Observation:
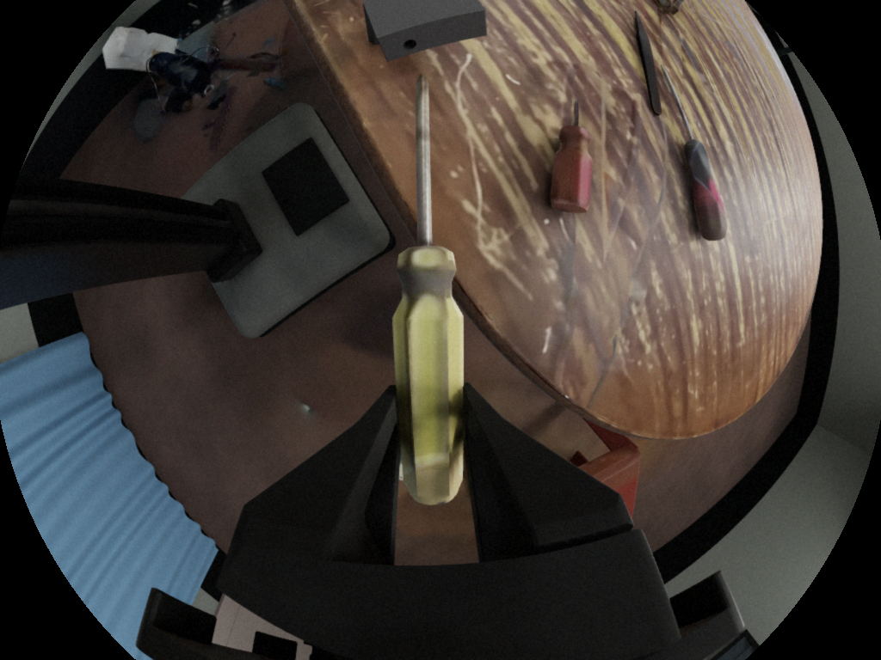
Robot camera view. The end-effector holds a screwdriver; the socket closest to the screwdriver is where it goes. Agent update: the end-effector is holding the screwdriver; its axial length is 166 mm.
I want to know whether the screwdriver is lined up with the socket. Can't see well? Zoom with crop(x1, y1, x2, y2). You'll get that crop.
crop(360, 20, 490, 150)
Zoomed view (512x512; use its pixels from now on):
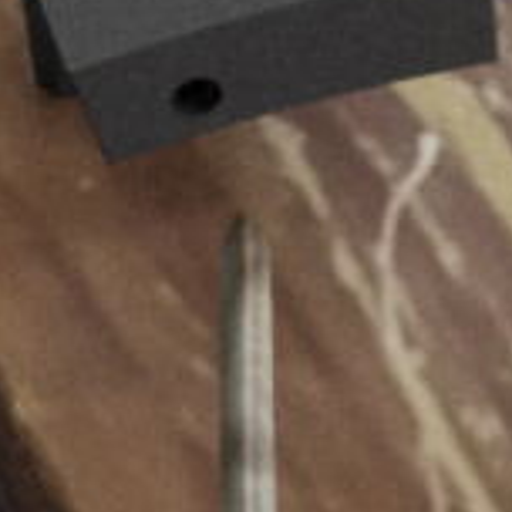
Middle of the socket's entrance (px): [196, 97]
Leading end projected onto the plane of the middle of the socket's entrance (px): [183, 86]
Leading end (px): [243, 213]
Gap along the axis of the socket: 25.8 mm
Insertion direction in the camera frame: [-0.28, -0.96, 0.04]

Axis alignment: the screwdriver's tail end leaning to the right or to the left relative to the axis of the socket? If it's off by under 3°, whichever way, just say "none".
Left

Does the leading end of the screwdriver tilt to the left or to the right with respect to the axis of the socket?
Right

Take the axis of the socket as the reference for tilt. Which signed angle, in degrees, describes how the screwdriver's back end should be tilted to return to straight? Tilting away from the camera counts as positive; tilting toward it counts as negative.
-8°

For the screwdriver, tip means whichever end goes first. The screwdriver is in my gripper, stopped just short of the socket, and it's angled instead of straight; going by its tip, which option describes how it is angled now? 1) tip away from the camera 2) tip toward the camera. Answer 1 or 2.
2

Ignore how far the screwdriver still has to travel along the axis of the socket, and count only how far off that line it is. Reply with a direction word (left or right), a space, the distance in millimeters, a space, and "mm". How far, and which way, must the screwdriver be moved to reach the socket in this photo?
right 0.7 mm

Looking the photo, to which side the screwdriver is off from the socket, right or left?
Left

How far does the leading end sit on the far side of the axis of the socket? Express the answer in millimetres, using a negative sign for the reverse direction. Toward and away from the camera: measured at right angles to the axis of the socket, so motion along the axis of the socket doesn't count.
-2.3

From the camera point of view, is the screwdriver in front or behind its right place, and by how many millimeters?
In front, 2.3 mm
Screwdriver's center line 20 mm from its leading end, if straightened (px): [301, 343]
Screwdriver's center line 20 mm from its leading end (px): [244, 375]
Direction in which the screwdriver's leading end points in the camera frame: [-0.02, -0.99, -0.17]
